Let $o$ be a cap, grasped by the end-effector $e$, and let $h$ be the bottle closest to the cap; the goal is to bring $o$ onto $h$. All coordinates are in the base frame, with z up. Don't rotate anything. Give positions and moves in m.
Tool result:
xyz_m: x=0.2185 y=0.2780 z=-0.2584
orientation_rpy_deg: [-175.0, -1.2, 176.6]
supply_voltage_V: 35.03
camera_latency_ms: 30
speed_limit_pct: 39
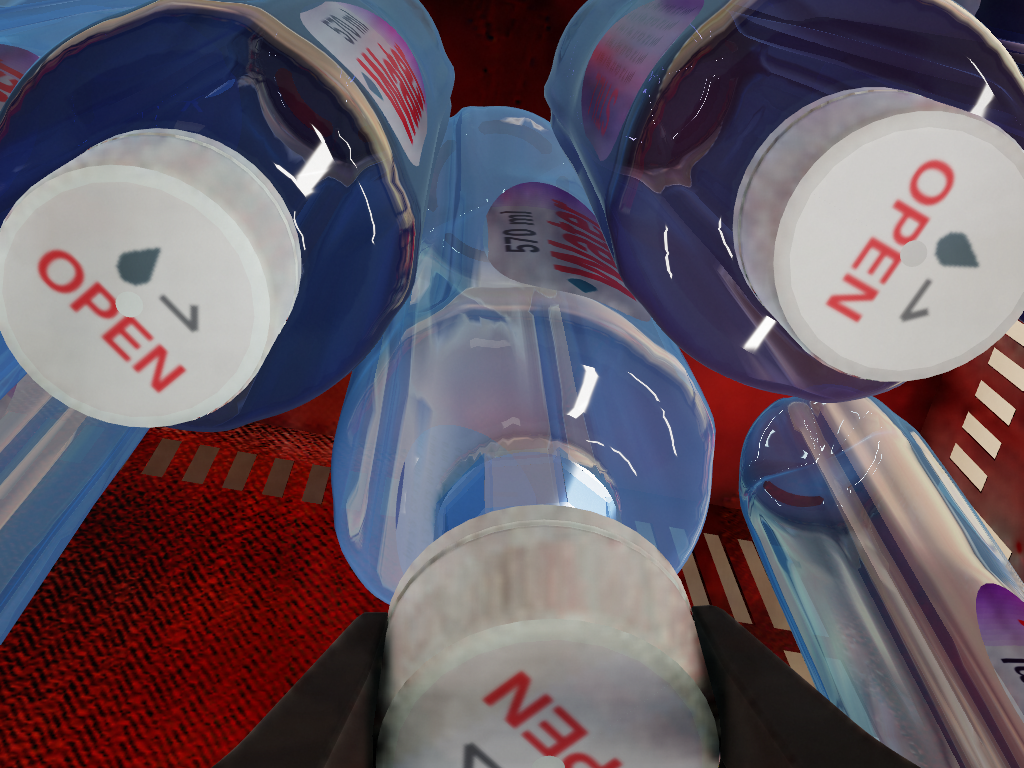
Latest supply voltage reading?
35.03 V

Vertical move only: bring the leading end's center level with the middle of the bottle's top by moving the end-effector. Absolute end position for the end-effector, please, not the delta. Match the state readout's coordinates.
x=0.2185 y=0.2780 z=-0.2821
